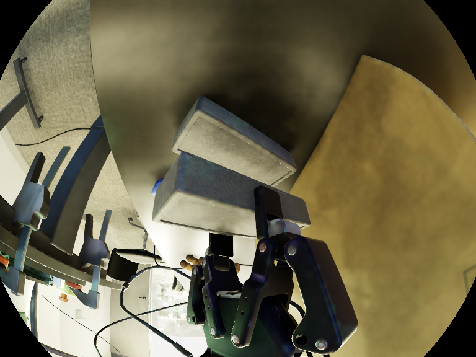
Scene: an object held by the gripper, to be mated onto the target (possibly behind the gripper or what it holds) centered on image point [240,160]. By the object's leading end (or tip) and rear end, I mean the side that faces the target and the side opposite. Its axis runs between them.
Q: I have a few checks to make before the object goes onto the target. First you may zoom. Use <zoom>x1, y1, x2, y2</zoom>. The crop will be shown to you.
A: <zoom>90, 60, 330, 300</zoom>
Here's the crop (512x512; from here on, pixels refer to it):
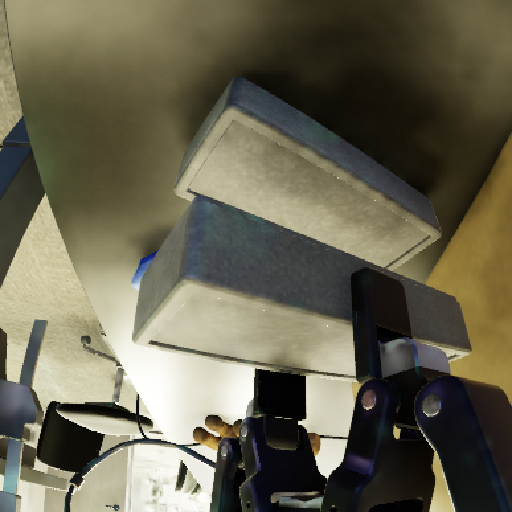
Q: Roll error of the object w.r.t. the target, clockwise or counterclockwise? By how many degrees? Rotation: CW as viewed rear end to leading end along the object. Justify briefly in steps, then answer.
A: Across its leading end, its midline runs from x=165, y=237 to x=417, y=317
Matched to the target, that would run from x=165, y=236 to x=416, y=317
So it's rolled about 0°
So: 0 deg
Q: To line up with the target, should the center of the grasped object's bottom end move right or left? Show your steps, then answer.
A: Leading end at x=320, y=288, target at x=321, y=214
Gap along the axis ≈ 39.9 mm
Pushed straight on, it lands at x=313, y=214
Its miss has a component of 7.8 px left
Scale that way ≈ 2.18 px/mm
Offset = 7.8 / 2.18 = 3.6 mm
So: right
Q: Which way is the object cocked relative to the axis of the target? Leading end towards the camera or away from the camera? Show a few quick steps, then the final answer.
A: If it were straight, the object would be seen about 57° from end-on
It's seen about 62° from end-on
Its rear end leans 62 - 57 = 5° away from the camera, so its leading end points towards the camera
So: towards
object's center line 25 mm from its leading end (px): x=326, y=348
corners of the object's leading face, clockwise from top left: x=198, y=189, x=458, y=296, x=380, y=335, x=142, y=272
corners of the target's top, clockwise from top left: x=229, y=101, x=446, y=234, x=375, y=283, x=169, y=193
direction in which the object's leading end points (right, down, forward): [-0.08, -0.83, 0.55]
